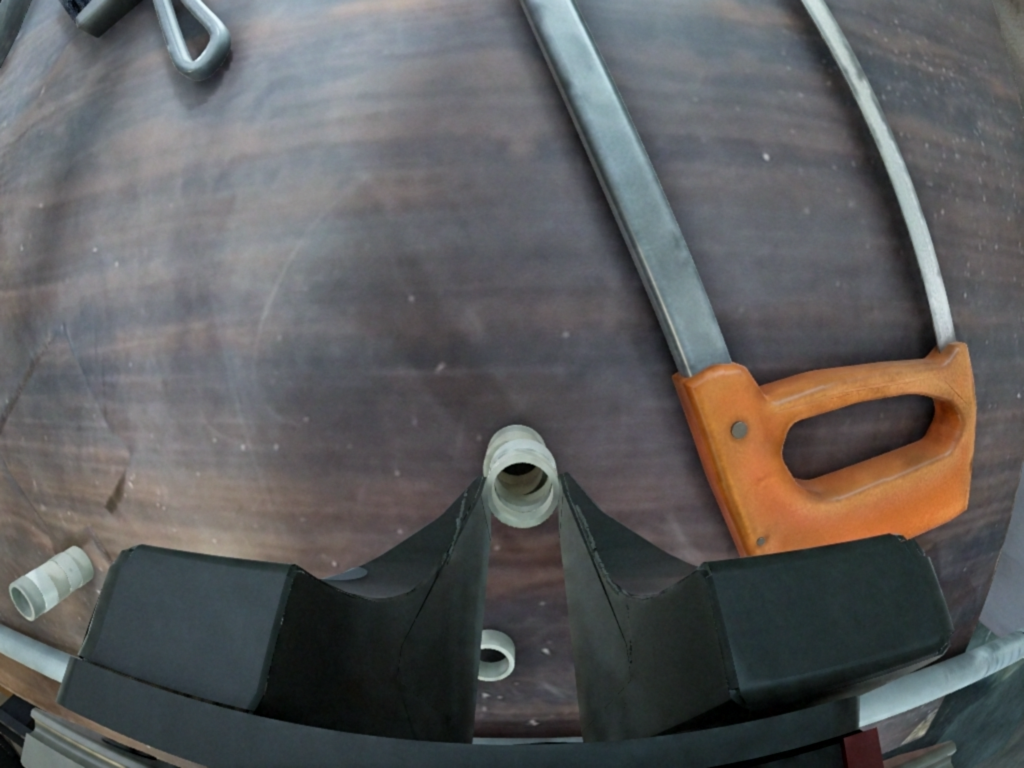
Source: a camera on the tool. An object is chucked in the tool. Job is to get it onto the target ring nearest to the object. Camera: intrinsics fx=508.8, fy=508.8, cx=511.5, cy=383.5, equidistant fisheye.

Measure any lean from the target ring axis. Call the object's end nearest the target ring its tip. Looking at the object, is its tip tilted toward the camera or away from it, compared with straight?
away
